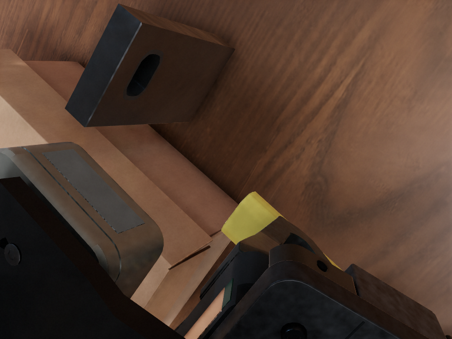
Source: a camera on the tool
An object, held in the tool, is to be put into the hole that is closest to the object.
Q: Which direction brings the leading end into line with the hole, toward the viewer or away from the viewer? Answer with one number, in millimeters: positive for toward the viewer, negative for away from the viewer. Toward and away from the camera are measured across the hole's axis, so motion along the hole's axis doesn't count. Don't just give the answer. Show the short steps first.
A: Leading end at (237, 211), hole at (143, 75)
Gap along the axis ≈ 87.6 mm
Pushed straight in, it lands at (113, 97)
Its miss has a component of 7.8 px toward the viewer
Scale that way ≈ 1.03 px/mm
Offset = 7.8 / 1.03 = 7.6 mm
So: -7.6
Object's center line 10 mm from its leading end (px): (253, 225)
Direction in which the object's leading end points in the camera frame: [-0.72, -0.64, 0.28]
